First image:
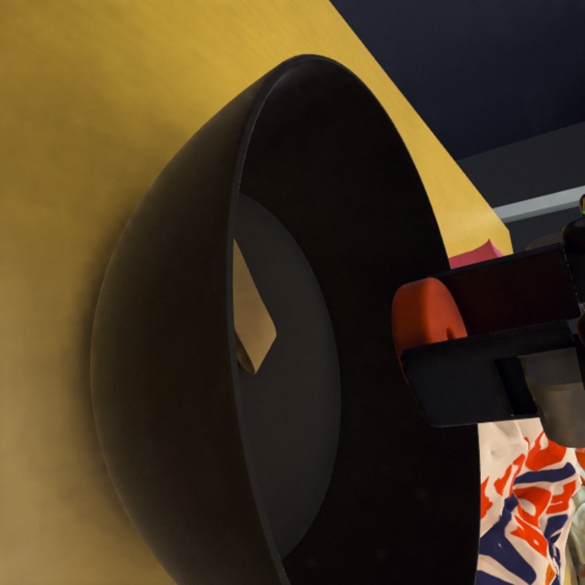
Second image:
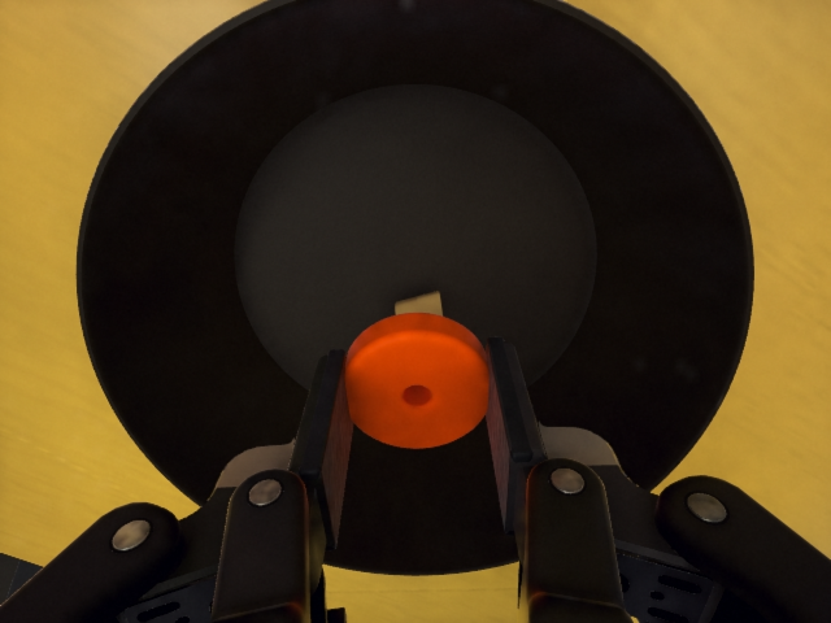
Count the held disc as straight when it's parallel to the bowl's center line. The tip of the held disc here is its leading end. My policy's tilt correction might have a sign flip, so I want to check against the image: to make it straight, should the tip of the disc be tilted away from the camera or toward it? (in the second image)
The tip should be tilted away from the camera.
